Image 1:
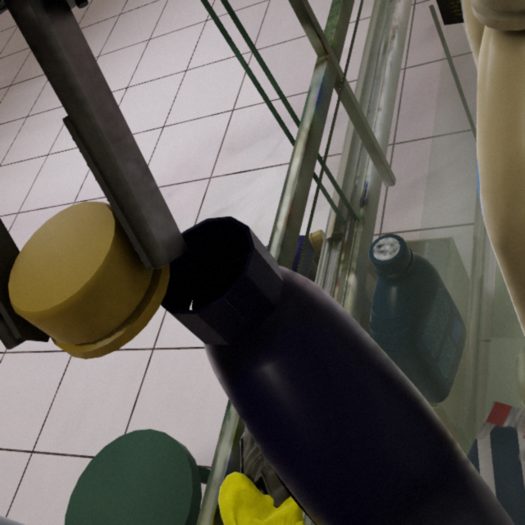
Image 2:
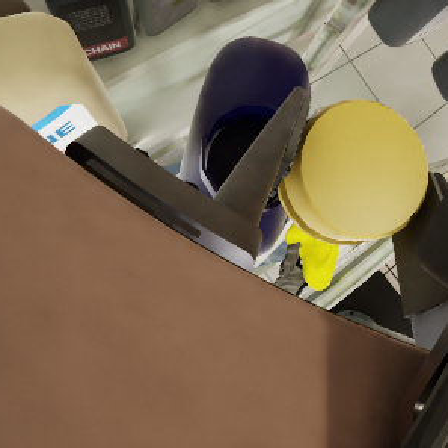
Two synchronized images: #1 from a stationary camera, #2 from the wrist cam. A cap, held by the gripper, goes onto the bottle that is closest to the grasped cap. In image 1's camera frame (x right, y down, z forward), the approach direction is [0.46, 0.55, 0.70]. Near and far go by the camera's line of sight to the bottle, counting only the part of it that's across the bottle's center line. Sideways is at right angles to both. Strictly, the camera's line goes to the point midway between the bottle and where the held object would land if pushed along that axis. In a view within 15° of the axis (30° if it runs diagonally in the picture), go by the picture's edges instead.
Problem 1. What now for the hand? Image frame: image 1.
Shift the cap 28.2 mm toward the top of the picture and 8.9 mm to the near side. Then guide it straight on.
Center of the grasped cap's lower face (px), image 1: (111, 295)
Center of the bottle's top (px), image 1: (202, 263)
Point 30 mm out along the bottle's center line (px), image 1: (150, 209)
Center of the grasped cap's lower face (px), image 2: (340, 178)
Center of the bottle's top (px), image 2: (255, 154)
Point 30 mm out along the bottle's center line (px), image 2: (269, 135)
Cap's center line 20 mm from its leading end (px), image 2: (362, 169)
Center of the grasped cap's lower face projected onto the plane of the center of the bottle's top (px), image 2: (331, 182)
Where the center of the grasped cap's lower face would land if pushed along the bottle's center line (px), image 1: (131, 312)
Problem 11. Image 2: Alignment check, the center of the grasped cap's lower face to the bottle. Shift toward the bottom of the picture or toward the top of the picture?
Up
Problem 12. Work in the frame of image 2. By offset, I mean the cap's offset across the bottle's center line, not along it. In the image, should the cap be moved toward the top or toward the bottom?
Top
